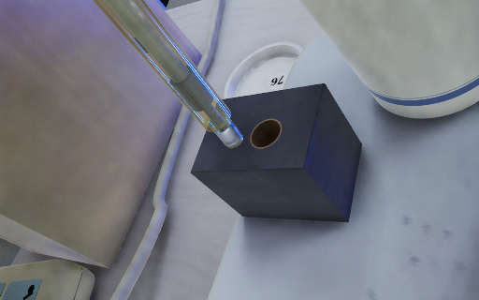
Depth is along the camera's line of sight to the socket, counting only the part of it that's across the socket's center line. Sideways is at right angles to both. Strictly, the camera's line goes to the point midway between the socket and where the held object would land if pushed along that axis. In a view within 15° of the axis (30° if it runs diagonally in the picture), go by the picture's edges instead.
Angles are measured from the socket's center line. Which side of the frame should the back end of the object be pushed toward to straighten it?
Left
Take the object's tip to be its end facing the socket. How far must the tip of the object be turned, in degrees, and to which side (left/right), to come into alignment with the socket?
3 degrees, right
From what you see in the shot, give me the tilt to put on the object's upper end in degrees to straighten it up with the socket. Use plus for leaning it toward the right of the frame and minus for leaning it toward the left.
-3°
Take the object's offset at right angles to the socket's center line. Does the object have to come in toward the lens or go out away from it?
out
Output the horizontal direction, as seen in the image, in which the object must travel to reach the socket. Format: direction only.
right
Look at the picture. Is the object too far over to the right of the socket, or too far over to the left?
left
